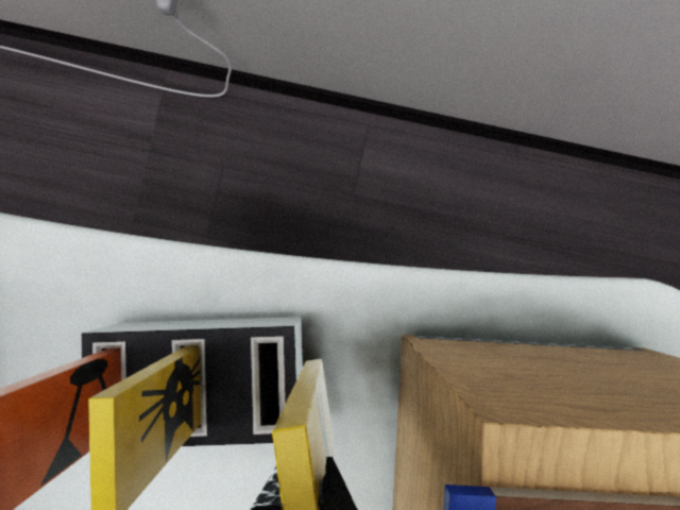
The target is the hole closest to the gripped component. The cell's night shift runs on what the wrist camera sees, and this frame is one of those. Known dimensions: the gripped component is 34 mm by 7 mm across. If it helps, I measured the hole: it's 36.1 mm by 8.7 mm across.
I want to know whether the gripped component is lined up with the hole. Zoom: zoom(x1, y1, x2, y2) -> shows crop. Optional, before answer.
zoom(150, 240, 420, 510)
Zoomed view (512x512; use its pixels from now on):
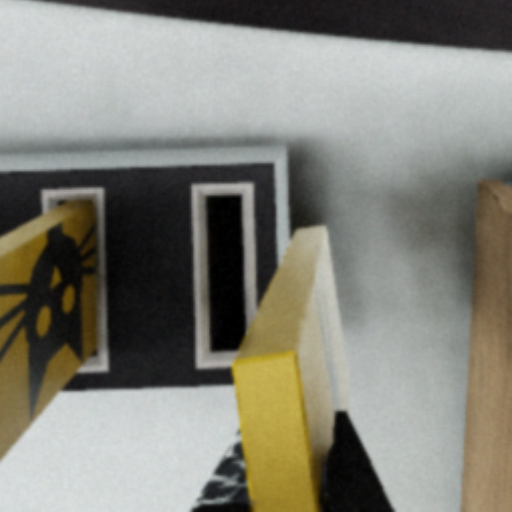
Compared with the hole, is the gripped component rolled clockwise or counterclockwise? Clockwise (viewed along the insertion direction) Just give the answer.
Counterclockwise
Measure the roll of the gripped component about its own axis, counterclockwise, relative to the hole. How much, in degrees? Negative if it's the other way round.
7
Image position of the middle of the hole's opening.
[225, 275]
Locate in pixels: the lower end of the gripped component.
[321, 305]
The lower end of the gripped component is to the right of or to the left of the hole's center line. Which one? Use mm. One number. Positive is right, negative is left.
22.6
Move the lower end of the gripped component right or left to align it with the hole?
Left
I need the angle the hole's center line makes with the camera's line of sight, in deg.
19°
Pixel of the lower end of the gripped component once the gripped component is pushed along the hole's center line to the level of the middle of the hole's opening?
[323, 296]
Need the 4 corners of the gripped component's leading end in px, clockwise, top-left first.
[294, 229], [326, 224], [349, 382], [317, 387]
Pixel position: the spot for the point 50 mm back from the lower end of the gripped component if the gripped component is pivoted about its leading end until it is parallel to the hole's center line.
[308, 411]
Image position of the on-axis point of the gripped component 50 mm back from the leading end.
[309, 384]
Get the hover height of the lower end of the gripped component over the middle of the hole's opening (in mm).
5.9 mm
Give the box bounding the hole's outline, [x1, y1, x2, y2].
[199, 190, 250, 359]
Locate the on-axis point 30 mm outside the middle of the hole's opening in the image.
[198, 321]
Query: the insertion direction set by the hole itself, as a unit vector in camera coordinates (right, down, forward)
[-0.01, 0.02, 1.00]
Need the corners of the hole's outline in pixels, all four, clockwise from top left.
[199, 192], [245, 190], [250, 358], [204, 359]
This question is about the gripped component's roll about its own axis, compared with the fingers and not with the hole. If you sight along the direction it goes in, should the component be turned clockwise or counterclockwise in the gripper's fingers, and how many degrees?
Clockwise, 7 degrees
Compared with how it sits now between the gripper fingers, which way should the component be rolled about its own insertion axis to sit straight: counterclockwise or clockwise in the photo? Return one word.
clockwise
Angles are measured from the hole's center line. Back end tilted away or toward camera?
toward
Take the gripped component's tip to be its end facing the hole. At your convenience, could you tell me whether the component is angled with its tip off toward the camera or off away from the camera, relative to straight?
Away
